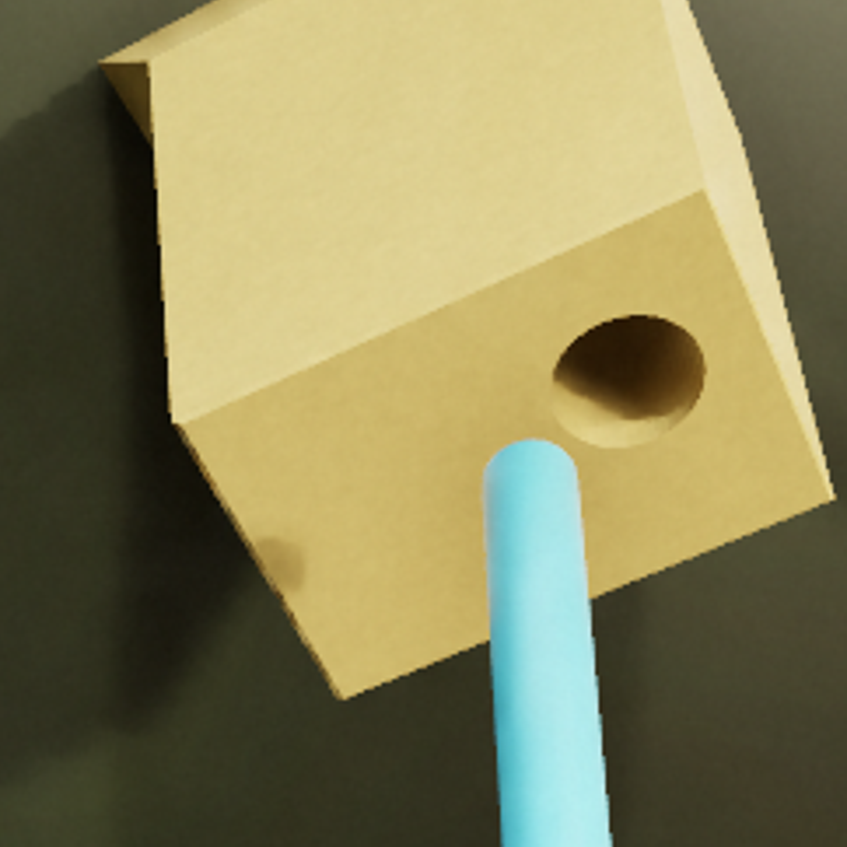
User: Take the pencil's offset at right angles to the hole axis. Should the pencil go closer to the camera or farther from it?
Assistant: Farther
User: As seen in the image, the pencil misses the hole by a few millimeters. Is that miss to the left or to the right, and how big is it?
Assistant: To the left, 8.7 mm
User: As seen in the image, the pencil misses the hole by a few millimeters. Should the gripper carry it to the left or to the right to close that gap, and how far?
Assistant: To the right, 8.7 mm
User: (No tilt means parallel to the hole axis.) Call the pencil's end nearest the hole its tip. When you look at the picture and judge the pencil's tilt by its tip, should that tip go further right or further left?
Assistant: The tip should go further left.
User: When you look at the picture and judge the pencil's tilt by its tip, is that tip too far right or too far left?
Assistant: The tip is too far right.
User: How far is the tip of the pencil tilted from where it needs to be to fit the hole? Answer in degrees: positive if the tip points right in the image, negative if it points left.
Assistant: +3°
